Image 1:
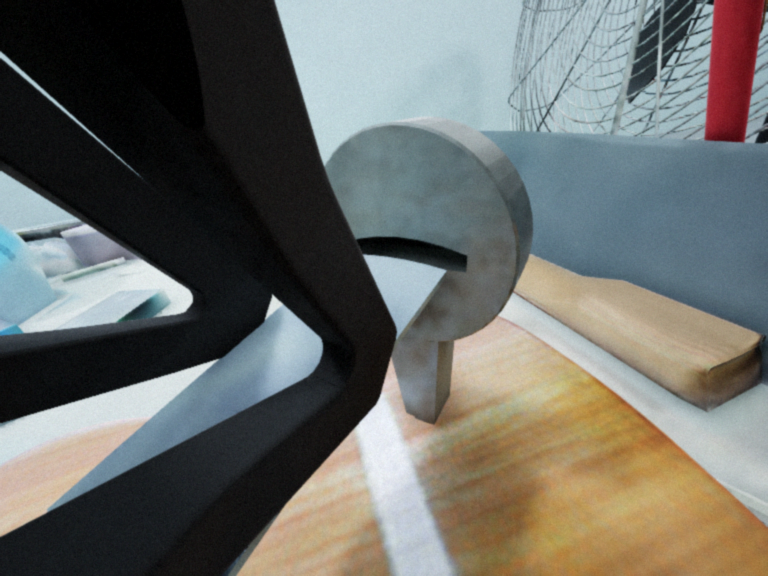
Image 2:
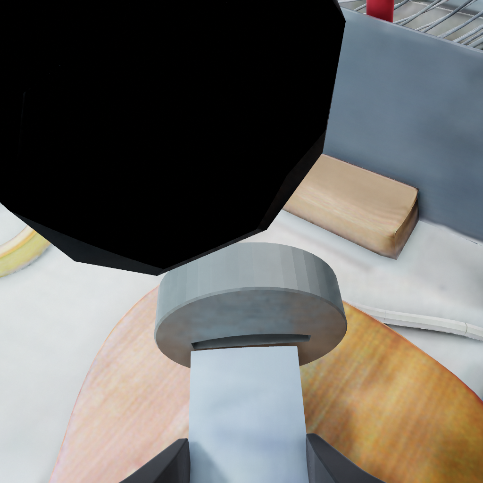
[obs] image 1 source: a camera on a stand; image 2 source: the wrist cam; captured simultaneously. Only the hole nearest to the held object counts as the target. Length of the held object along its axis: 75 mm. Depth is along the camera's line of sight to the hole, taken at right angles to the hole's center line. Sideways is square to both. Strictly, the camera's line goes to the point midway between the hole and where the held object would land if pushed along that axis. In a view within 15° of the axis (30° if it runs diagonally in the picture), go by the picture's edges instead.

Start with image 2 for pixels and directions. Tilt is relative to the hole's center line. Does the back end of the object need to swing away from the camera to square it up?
No
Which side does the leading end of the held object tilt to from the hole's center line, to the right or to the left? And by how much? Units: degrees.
right, 1°
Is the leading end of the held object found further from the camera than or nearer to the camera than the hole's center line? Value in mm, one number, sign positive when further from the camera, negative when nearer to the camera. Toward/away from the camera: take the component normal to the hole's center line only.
3.2
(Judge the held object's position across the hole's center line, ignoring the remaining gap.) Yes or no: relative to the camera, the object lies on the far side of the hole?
Yes
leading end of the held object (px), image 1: [388, 262]
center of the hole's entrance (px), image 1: [398, 250]
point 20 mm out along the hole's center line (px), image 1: [353, 284]
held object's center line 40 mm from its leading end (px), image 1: [283, 372]
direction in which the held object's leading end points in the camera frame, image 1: [0.52, -0.59, 0.61]
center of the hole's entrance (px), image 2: [251, 340]
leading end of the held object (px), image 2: [243, 348]
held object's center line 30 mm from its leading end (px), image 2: [247, 452]
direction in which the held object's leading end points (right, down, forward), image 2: [-0.03, -0.86, 0.50]
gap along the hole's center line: 1.5 mm
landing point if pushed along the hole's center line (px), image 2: [243, 344]
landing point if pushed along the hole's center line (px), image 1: [391, 260]
